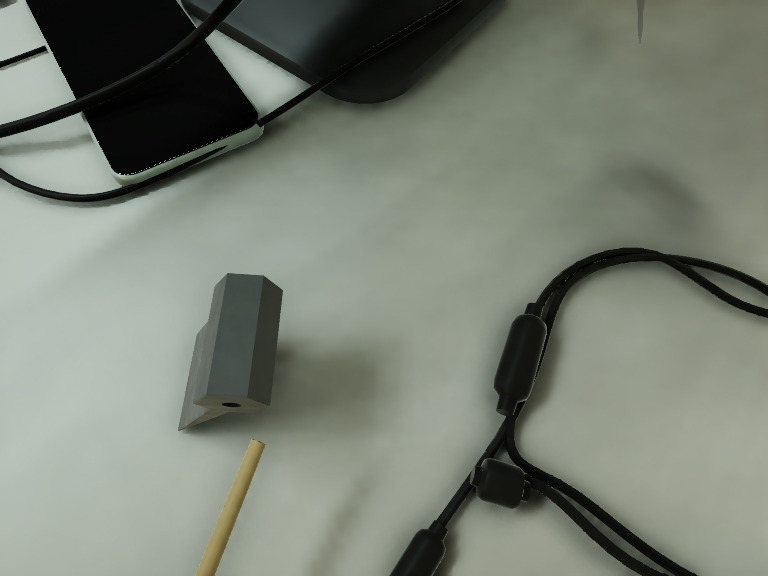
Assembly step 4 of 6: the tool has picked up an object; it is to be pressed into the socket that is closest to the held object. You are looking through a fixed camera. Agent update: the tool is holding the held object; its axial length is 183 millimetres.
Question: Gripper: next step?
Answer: Tilt the object's rear end 15.6° right and 12.1° to the near side, pivoting on its leading end. Move the object 8.7 mm left and 2.4 mm to the near side. Then guide it straight in.
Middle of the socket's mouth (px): (231, 404)
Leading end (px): (258, 441)
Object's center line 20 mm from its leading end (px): (228, 515)
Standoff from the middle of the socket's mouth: 9.2 mm
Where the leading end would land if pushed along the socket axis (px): (262, 408)
